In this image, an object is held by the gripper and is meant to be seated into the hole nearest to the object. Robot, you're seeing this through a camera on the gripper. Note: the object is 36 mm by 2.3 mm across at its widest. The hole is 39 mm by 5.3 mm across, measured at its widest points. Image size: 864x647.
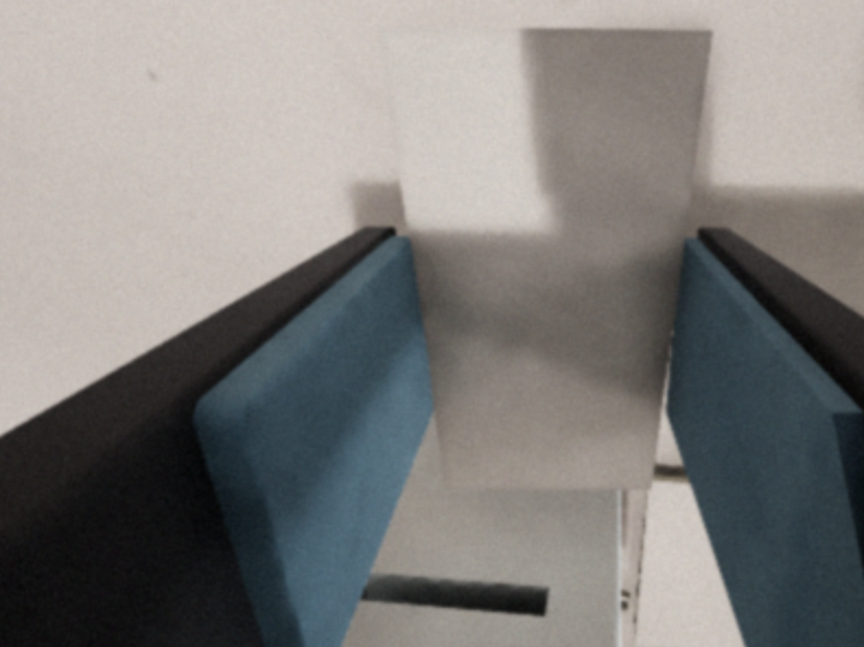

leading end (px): (549, 484)
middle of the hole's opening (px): (447, 592)
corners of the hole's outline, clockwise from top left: (358, 571), (549, 587), (545, 616), (344, 598)
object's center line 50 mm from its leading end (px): (547, 217)
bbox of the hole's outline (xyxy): [344, 571, 549, 616]
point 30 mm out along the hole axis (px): (419, 479)
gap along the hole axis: 24.0 mm
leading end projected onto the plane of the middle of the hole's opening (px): (556, 571)
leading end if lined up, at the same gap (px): (425, 504)
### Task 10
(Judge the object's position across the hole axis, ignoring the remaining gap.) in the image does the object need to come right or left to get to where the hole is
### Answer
left
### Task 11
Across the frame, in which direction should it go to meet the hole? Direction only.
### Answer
left
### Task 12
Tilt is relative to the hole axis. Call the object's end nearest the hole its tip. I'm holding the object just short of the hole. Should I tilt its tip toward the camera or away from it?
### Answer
Toward the camera.
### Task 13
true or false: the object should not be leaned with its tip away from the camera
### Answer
true
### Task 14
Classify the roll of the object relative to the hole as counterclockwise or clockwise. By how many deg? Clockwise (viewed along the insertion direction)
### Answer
counterclockwise, 7°
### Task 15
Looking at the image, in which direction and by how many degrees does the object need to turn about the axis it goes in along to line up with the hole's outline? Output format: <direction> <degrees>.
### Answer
clockwise 7
